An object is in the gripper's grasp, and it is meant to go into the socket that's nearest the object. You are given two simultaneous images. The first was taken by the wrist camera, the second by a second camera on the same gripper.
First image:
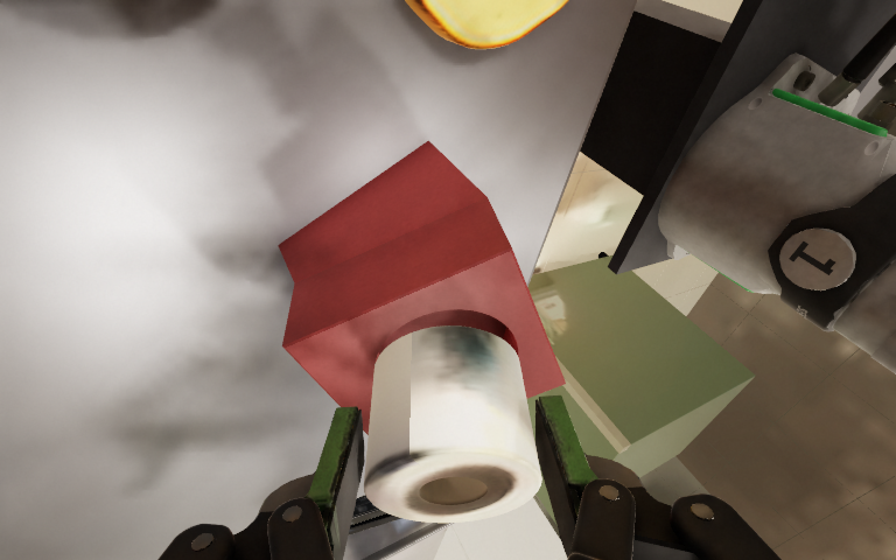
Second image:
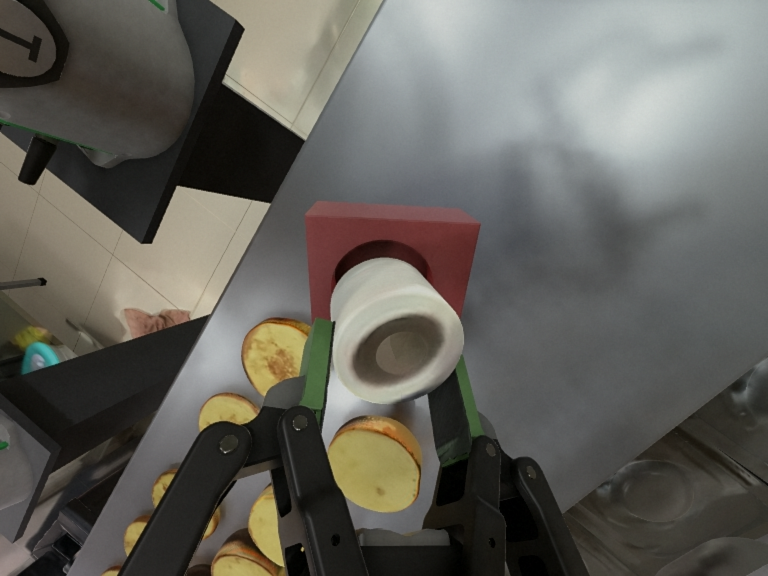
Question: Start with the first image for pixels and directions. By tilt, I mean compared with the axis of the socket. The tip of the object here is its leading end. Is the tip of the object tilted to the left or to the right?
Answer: The tip is tilted to the right.
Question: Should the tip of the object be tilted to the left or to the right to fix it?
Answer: The tip should be tilted to the left.
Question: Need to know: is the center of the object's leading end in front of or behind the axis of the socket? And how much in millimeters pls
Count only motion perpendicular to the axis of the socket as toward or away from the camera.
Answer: in front, 6 mm
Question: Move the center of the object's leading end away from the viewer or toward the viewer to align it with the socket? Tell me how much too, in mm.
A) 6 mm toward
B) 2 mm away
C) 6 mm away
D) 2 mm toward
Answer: C
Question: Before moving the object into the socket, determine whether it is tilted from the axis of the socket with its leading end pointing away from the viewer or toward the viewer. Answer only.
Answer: toward
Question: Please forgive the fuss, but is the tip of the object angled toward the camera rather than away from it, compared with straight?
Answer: Yes
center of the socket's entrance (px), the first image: [447, 365]
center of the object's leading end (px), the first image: [447, 371]
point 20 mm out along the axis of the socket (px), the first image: [455, 403]
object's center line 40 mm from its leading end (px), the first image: [452, 471]
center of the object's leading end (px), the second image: [381, 305]
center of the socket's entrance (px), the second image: [382, 289]
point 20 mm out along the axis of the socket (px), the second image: [384, 306]
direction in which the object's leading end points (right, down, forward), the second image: [-0.19, -0.39, 0.90]
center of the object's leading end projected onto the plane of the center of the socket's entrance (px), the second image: [380, 298]
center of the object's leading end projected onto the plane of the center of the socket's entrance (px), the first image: [444, 355]
